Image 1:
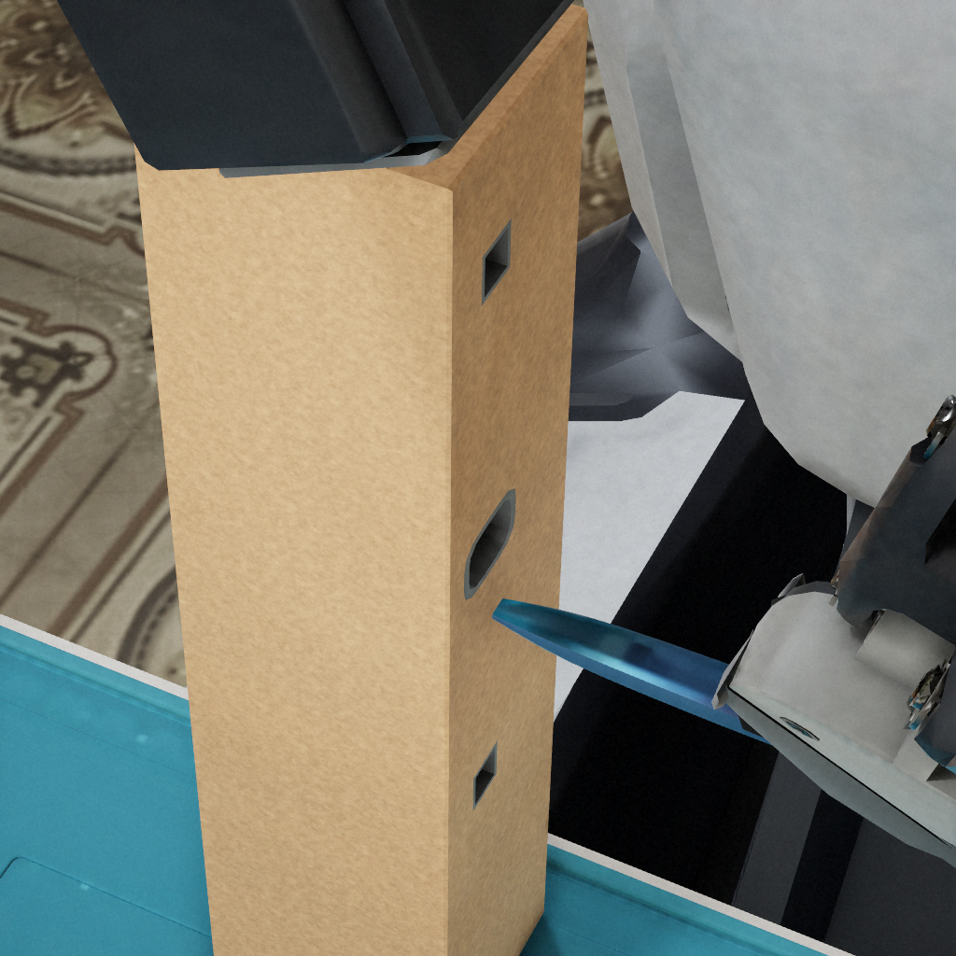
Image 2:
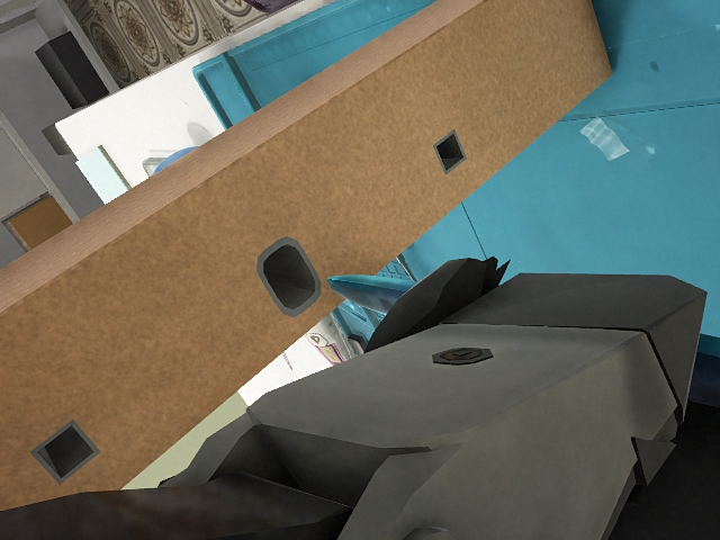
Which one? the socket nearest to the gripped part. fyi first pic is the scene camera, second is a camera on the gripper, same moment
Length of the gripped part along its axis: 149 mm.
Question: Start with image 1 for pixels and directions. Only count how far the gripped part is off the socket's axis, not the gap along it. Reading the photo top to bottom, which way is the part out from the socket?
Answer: Toward the bottom
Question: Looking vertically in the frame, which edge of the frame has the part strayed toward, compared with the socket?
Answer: The bottom edge
